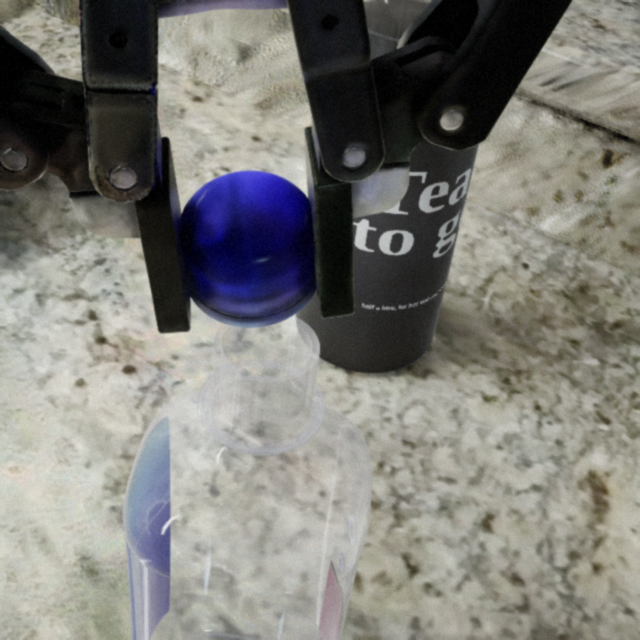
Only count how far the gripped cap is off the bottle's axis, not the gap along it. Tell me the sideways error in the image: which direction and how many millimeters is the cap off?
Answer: Left, 4.6 mm
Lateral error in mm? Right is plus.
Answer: -4.6 mm
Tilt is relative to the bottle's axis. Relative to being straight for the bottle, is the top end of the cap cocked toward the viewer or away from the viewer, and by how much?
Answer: Toward the viewer, 15.4°
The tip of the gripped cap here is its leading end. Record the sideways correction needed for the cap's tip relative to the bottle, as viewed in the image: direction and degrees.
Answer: Left, 5.6°
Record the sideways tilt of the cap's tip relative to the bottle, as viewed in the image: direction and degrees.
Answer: Right, 5.6°
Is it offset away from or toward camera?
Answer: Away
